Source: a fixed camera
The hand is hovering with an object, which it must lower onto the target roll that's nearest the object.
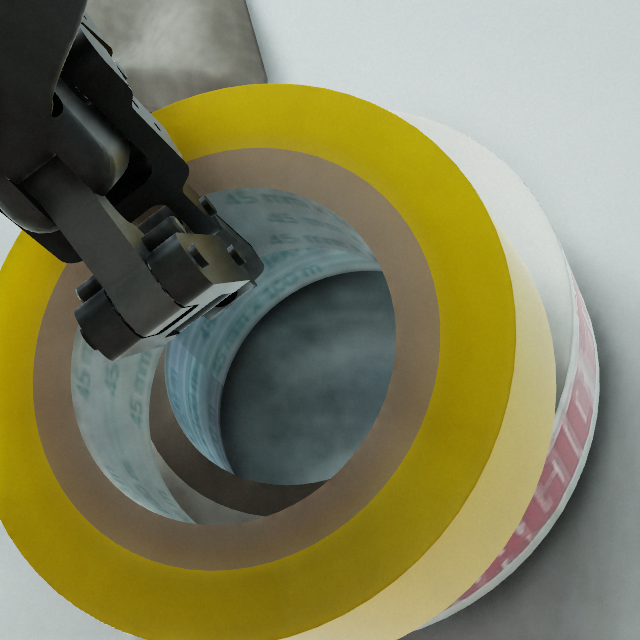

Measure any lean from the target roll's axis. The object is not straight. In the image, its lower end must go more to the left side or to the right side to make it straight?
left

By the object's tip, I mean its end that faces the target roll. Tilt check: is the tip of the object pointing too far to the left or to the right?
right

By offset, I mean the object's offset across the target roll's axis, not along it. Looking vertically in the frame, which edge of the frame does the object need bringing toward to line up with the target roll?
The top edge

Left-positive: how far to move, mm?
3 mm

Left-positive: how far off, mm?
-3 mm

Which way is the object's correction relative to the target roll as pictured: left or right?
Left

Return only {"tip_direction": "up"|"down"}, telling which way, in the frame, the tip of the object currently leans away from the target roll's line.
{"tip_direction": "up"}
